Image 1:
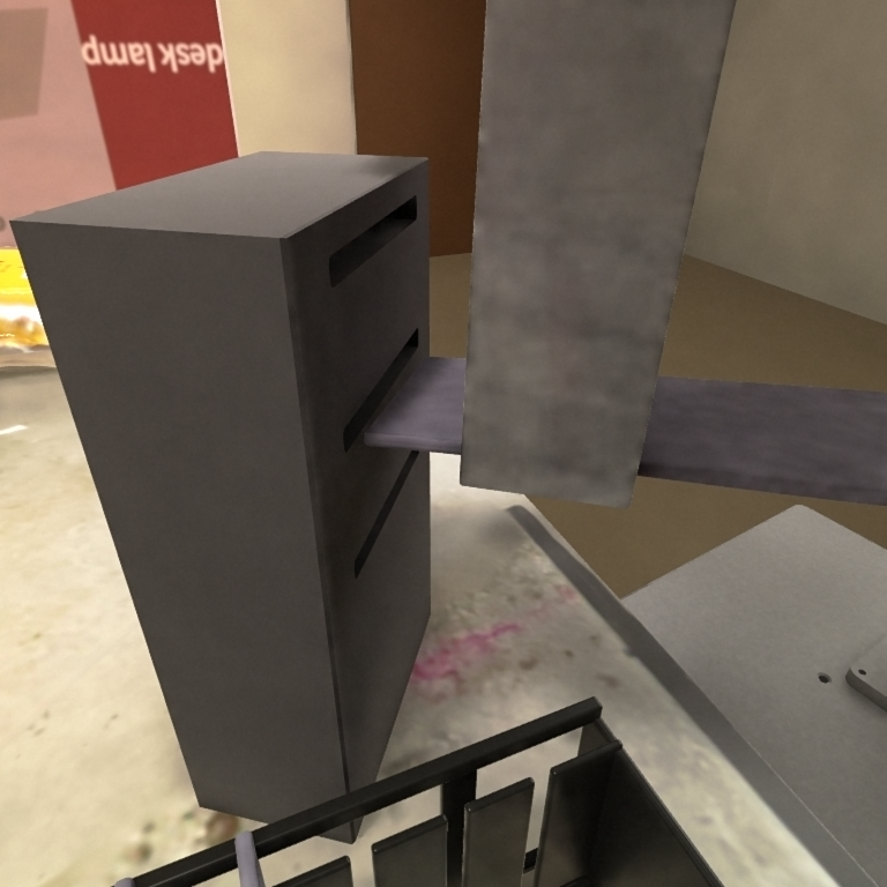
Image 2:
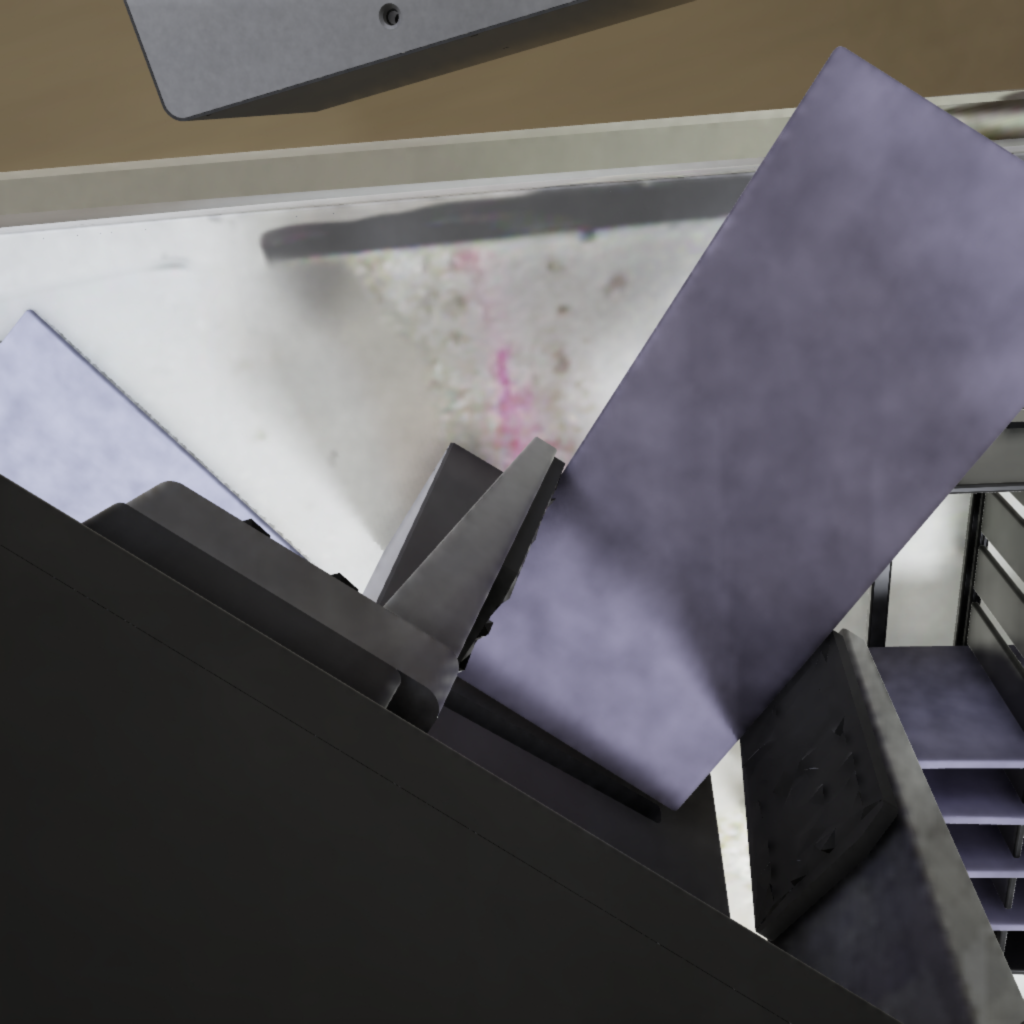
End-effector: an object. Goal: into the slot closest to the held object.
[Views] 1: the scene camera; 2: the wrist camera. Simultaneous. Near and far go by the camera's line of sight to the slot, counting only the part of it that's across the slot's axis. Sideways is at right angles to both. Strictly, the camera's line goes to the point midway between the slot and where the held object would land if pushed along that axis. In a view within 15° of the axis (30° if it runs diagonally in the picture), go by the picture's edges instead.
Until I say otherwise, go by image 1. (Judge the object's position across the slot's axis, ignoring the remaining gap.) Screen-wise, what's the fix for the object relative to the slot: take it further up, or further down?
Take it further up on the screen.

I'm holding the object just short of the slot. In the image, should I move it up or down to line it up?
up

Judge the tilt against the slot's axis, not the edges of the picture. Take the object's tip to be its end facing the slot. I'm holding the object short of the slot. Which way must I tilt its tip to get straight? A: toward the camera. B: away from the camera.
B

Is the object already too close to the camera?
Yes

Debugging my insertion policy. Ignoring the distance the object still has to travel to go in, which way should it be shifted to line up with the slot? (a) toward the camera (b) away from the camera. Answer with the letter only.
b
